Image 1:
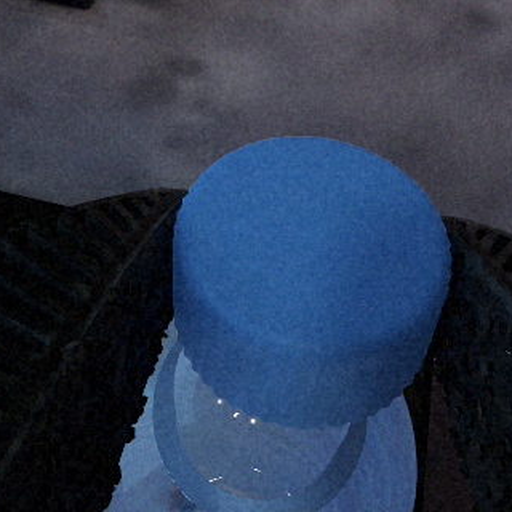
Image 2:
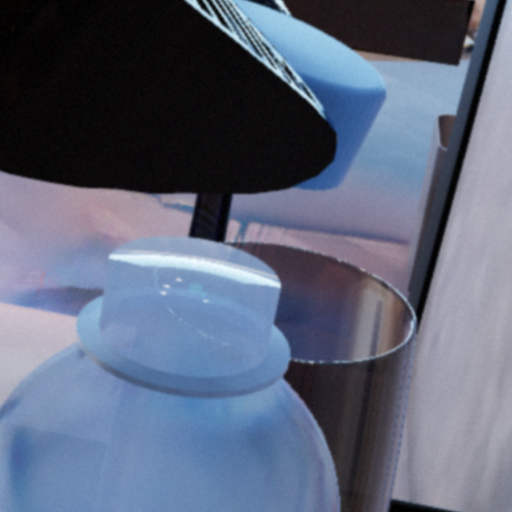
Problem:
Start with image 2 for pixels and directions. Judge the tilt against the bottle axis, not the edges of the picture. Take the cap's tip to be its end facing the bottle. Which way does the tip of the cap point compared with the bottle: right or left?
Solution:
Left

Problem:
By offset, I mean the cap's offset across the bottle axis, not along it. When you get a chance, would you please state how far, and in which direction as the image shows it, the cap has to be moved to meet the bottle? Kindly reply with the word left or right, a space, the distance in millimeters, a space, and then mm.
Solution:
left 3 mm

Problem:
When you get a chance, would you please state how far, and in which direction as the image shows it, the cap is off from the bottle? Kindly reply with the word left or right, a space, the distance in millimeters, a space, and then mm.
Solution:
right 3 mm

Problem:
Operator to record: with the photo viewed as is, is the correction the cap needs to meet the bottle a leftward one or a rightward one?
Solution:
Leftward

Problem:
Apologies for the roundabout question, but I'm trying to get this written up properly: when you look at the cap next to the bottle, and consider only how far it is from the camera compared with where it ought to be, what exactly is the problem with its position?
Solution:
It's too close to the camera
